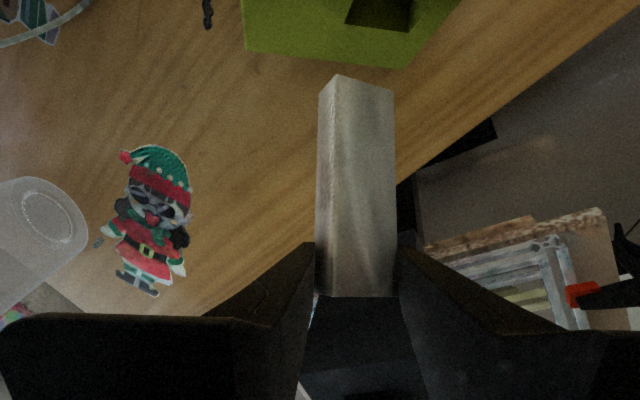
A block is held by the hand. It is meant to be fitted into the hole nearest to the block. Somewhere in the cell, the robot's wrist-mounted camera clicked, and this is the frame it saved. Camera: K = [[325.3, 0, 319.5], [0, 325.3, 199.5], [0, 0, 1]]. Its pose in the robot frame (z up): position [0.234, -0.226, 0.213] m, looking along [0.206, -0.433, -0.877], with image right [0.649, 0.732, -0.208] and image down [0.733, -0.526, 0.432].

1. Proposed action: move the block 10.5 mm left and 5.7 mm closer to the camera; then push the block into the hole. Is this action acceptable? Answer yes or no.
No. That move goes the wrong way. Swing the block's rear end 6° farther from the camera, pivoting on its leading end. Turn it 14° counterclockwise, as seen from its rear end. Shift the block 10.5 mm right and 5.7 mm closer to the camera. Then slide it straight in.
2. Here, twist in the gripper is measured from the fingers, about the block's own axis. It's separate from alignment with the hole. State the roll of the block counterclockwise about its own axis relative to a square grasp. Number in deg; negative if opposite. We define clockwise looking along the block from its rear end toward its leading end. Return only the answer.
-25
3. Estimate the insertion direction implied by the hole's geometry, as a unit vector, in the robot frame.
[-0.68, 0.49, -0.54]
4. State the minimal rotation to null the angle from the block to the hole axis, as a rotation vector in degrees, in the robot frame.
[4, 5, -1]
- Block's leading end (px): (355,91)
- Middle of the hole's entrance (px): (385,14)
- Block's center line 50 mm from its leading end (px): (355,221)
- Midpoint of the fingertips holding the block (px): (350,257)
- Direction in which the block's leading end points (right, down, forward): [0.03, -0.97, 0.23]
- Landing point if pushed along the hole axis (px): (356,25)
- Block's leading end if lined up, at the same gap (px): (384,83)
